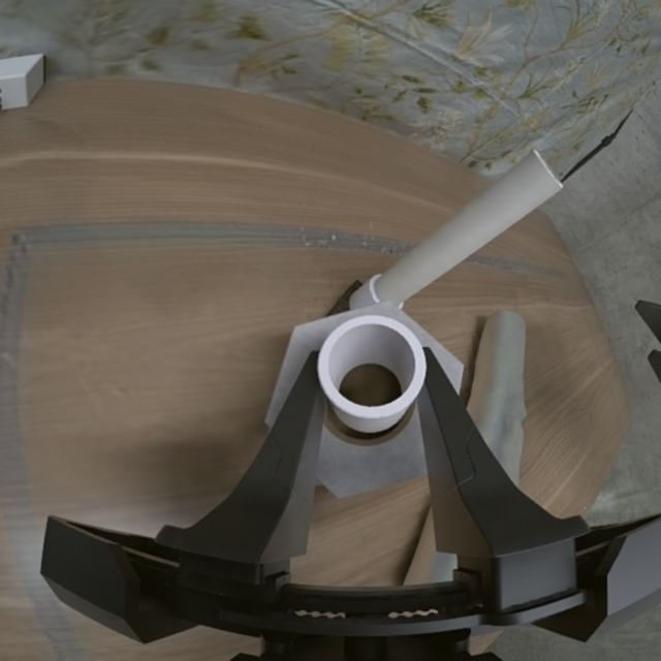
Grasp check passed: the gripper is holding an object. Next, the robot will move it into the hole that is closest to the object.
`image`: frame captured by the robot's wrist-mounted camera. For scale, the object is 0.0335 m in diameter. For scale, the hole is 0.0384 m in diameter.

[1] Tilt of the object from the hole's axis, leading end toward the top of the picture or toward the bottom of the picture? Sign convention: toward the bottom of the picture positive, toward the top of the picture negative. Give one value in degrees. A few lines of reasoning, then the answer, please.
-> Leading end at (370, 393)
30 mm back along its center line: (371, 373)
If it were straight, that would be at (370, 380)
The difference has a component of 6.7 px toward the top of the picture
At about 2.92 px/mm, that's 6.7 / 2.92 = 2.3 mm
Its back end leans asin(2.3 / 30) = 4° that way, so its leading end points toward the bottom of the picture
Final answer: 4
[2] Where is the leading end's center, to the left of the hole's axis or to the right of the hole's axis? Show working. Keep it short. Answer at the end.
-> Leading end at (370, 393), hole at (365, 395)
Gap along the axis ≈ 2.8 mm
Pushed straight in, it lands at (370, 394)
Its miss has a component of 4.4 px to the right
Scale that way ≈ 2.32 px/mm
Offset = 4.4 / 2.32 = 1.9 mm
Final answer: right
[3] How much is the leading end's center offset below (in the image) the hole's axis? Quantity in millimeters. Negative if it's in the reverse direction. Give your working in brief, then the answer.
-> Leading end at (370, 393), hole at (365, 395)
Gap along the axis ≈ 2.8 mm
Pushed straight in, it lands at (370, 394)
Its miss has a component of 0.8 px toward the top of the picture
Scale that way ≈ 2.29 px/mm
Offset = 0.8 / 2.29 = 0.3 mm
Final answer: -0.3
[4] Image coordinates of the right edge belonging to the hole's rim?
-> (410, 393)
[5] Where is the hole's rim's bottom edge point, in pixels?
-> (366, 439)
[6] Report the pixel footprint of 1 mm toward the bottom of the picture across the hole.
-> 2.3
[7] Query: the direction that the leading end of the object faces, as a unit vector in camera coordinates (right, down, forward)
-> [0.10, 0.40, 0.91]
